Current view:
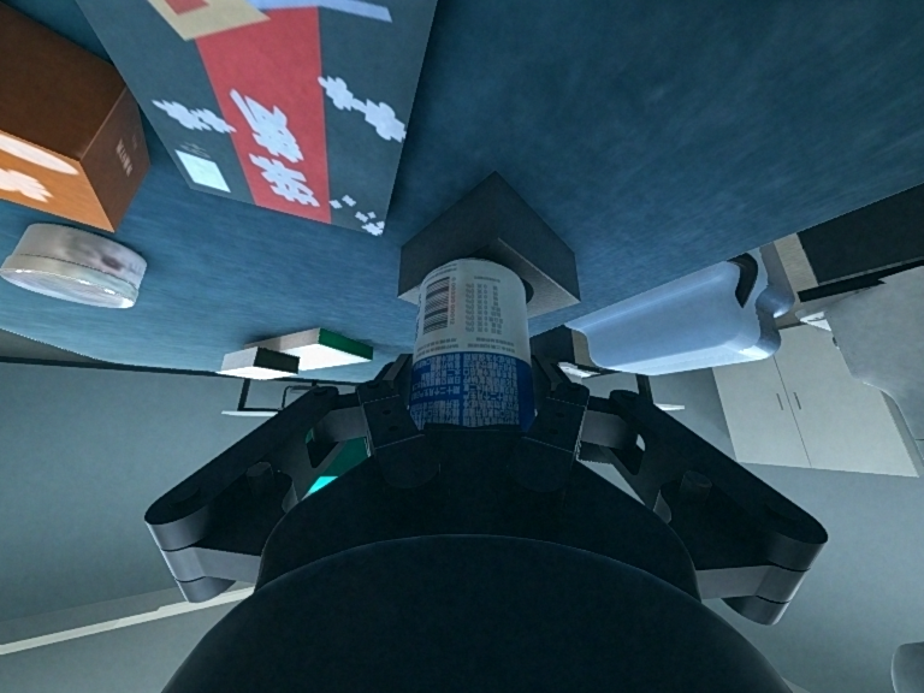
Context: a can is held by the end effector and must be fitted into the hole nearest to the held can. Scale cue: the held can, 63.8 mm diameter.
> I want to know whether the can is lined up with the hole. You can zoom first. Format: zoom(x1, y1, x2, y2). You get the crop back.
zoom(290, 130, 630, 470)
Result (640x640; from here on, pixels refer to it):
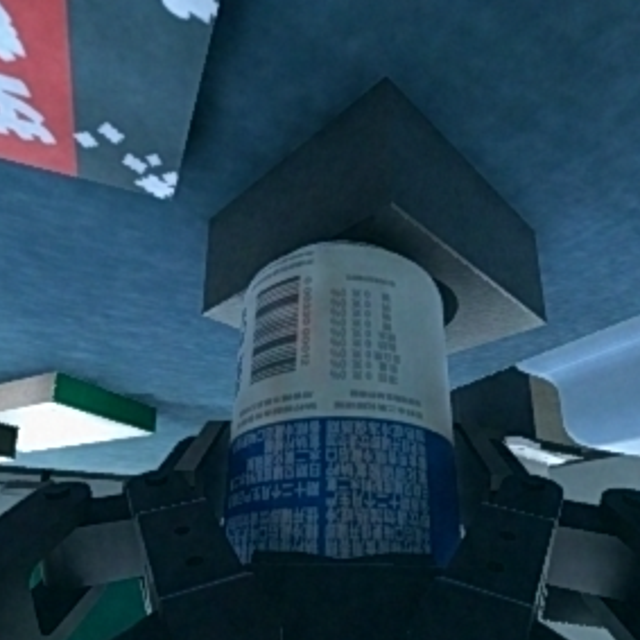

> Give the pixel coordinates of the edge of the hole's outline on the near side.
(371, 268)

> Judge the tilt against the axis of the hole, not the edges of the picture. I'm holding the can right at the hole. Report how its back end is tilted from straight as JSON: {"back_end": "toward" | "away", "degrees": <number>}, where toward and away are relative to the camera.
{"back_end": "toward", "degrees": 6}

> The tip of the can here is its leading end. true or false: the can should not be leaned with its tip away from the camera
true

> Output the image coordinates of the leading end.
(341, 289)

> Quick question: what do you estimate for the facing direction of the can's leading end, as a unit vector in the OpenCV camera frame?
[0.02, -0.93, 0.38]

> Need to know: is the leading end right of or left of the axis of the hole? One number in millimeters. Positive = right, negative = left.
-9.9

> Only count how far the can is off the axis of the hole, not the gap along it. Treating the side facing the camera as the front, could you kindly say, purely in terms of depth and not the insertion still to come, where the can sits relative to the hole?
In front of it

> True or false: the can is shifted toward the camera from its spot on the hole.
True

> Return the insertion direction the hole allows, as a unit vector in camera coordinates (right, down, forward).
[0.00, -0.96, 0.29]

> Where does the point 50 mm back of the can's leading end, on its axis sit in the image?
(341, 430)

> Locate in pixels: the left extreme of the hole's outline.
(285, 317)

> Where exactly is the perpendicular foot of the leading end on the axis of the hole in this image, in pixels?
(370, 327)

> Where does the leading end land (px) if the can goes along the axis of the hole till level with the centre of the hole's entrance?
(341, 275)
